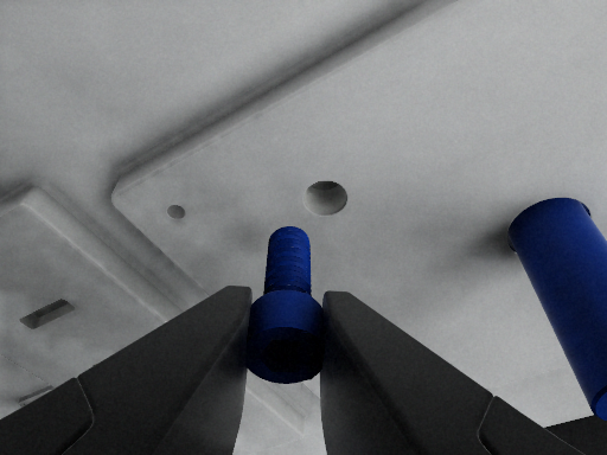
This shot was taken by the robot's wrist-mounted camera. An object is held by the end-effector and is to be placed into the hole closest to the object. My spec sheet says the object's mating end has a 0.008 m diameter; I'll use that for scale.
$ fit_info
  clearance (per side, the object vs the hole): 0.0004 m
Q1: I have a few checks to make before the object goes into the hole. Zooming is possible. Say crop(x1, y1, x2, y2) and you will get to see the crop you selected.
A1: crop(80, 50, 400, 370)
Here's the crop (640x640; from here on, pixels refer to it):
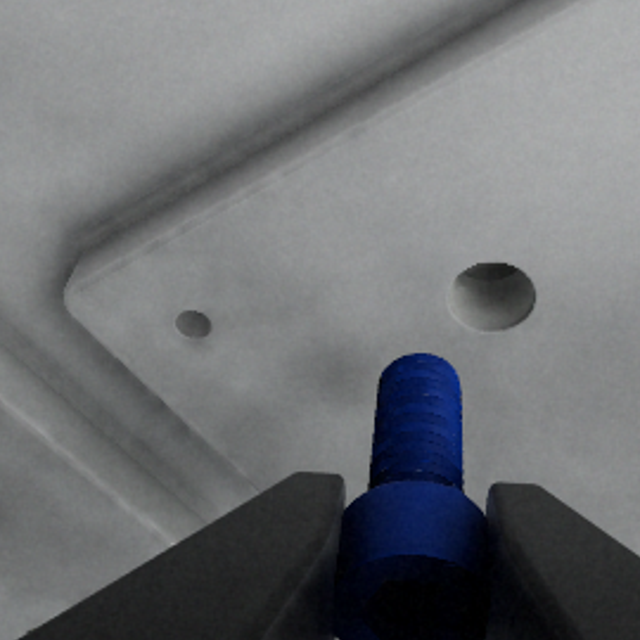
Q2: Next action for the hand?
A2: Swing the object's tail end 6° farther from the camera, pivoting on its leading end. Shift the object 0.007 m right and 0.002 m closer to the camera. Then guide it straight in.
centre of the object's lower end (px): (419, 387)
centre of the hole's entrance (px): (491, 298)
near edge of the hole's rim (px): (492, 263)
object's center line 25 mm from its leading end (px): (412, 582)
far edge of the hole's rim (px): (491, 332)
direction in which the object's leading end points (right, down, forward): [0.00, -0.56, 0.83]
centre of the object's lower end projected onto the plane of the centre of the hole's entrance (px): (422, 314)
